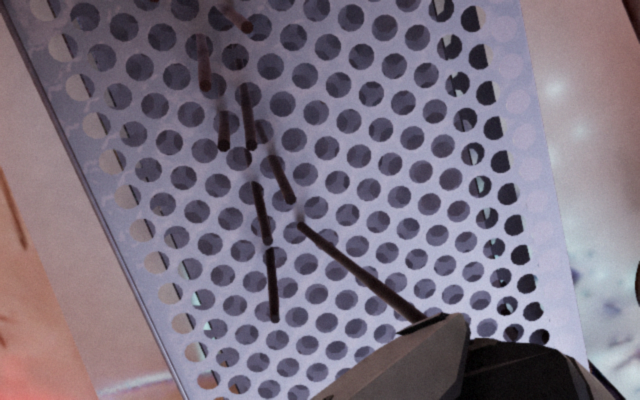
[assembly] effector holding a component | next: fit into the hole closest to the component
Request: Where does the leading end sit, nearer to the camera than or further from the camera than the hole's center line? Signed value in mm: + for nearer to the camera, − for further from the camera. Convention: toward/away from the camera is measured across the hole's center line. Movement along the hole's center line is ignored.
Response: 1.9
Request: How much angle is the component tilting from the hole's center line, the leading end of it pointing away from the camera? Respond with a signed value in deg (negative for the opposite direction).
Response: 9
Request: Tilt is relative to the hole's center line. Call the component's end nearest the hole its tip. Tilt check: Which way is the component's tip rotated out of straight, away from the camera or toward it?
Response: The tip is rotated 9° away from the camera.
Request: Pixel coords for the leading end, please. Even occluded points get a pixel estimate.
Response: (301, 226)
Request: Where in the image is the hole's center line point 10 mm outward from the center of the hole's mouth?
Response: (299, 245)
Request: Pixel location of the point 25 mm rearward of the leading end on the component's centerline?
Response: (321, 242)
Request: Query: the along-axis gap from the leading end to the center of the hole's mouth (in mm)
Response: 0.9
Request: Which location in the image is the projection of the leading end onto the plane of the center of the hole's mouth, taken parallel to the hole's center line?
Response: (301, 225)
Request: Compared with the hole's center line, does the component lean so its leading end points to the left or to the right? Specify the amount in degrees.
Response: 9° left
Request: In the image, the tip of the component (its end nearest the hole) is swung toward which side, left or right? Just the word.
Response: left
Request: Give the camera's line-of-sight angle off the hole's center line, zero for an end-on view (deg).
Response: 24
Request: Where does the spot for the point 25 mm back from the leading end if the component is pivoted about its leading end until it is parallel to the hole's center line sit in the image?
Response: (312, 259)
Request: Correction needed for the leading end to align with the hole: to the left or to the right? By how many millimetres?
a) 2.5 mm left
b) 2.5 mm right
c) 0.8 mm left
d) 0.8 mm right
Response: a
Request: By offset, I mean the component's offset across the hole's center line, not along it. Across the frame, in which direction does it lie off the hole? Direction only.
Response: right
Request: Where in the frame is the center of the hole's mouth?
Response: (295, 233)
